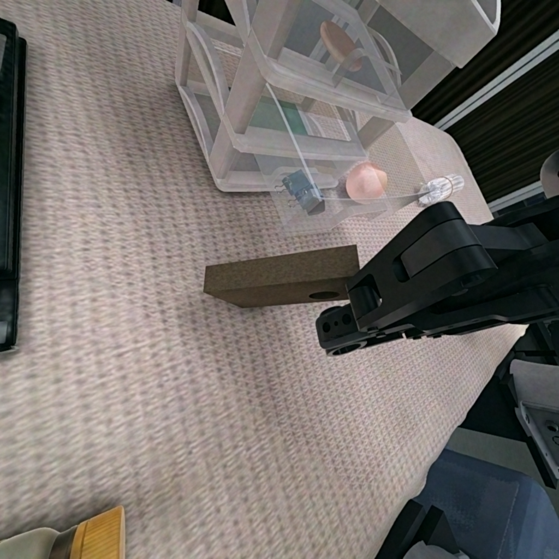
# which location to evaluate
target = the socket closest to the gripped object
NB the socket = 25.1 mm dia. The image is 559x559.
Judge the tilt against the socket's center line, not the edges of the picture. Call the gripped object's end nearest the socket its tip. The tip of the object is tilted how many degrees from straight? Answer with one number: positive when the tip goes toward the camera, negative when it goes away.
-12.0°
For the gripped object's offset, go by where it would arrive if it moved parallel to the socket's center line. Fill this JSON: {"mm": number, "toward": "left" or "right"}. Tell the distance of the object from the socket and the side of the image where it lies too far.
{"mm": 4, "toward": "right"}
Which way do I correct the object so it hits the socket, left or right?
left
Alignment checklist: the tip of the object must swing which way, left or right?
right
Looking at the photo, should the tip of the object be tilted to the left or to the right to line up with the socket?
To the right.
